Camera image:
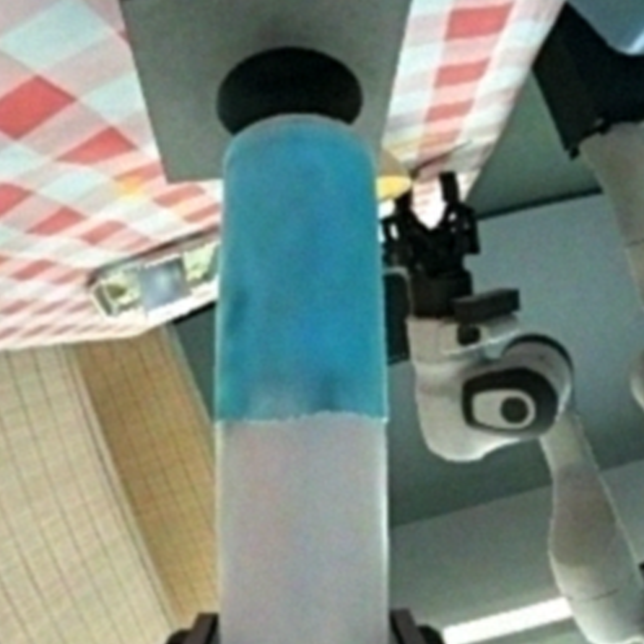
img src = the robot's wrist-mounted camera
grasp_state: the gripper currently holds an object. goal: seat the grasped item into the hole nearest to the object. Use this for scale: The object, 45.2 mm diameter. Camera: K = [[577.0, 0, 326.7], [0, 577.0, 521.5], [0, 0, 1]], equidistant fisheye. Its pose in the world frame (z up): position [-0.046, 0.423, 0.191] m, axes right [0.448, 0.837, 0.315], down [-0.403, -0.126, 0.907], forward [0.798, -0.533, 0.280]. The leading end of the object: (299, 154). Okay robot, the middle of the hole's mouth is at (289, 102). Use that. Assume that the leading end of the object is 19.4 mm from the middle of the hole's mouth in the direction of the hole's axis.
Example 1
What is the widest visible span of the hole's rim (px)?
147 px

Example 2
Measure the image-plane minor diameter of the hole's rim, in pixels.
101 px

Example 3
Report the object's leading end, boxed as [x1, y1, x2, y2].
[227, 110, 371, 190]

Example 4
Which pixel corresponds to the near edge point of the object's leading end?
(296, 110)

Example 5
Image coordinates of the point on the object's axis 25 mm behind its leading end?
(299, 221)

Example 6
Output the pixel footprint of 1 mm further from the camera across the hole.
2.2

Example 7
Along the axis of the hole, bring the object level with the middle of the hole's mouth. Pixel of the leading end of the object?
(296, 113)

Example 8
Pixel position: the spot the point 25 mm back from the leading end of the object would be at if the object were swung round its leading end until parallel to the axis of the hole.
(304, 215)

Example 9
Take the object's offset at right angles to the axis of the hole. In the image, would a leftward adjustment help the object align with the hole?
Yes

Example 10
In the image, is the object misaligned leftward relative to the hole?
No

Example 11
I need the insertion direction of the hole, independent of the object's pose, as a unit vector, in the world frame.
[0.46, 0.00, -0.89]

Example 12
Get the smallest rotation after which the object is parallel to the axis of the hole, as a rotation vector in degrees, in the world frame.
[-6, -4, -3]

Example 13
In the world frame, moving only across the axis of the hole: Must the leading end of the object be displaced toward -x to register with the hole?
Yes

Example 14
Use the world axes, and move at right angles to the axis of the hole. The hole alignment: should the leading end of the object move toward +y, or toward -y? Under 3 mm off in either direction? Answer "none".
none

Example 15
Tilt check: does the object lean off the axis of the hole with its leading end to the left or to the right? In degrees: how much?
Right, 3.3°

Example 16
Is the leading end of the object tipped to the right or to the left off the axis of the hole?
Right

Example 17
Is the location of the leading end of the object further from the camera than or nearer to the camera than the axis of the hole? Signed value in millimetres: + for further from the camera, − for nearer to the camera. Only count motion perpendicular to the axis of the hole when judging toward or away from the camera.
+5

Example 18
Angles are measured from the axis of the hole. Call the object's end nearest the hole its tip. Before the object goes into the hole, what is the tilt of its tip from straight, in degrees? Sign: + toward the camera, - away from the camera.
+7.0°

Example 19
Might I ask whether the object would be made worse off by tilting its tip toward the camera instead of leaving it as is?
Yes

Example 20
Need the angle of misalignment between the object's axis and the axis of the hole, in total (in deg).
7.8°
